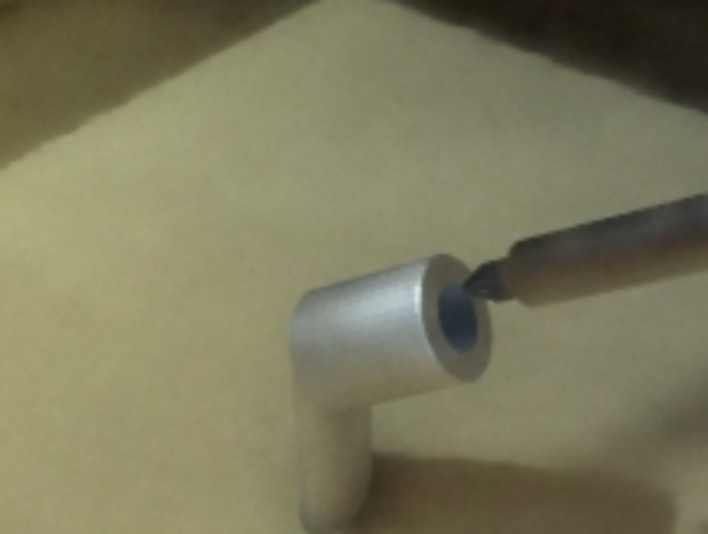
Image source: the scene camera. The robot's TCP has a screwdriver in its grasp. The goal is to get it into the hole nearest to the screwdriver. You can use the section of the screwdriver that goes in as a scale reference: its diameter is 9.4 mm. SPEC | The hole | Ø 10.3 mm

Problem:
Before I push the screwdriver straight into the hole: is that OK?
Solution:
Not yet. Tilt the screwdriver's tail end 10° away from the viewer, pivoting on its leading end. Move the screwdriver 3.6 mm toward the bottom of the picture. Then slide it straight in.

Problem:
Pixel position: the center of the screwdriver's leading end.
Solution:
(463, 289)

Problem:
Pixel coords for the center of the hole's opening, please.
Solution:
(458, 317)

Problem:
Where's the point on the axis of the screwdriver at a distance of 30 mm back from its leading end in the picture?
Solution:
(645, 247)

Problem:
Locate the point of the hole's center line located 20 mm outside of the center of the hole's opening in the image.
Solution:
(584, 285)

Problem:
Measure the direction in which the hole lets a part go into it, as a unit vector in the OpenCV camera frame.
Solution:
[-0.90, 0.24, 0.37]

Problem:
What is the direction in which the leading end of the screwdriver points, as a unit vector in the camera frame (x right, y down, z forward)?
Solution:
[-0.83, 0.20, 0.52]

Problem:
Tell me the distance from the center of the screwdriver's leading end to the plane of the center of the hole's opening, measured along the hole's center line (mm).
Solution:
2.1 mm

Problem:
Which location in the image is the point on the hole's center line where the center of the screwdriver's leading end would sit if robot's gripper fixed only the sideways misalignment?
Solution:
(471, 314)

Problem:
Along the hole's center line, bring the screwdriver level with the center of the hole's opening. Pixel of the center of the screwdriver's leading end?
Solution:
(450, 292)

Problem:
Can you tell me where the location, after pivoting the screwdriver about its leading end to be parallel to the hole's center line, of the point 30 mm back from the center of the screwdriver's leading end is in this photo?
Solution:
(659, 237)
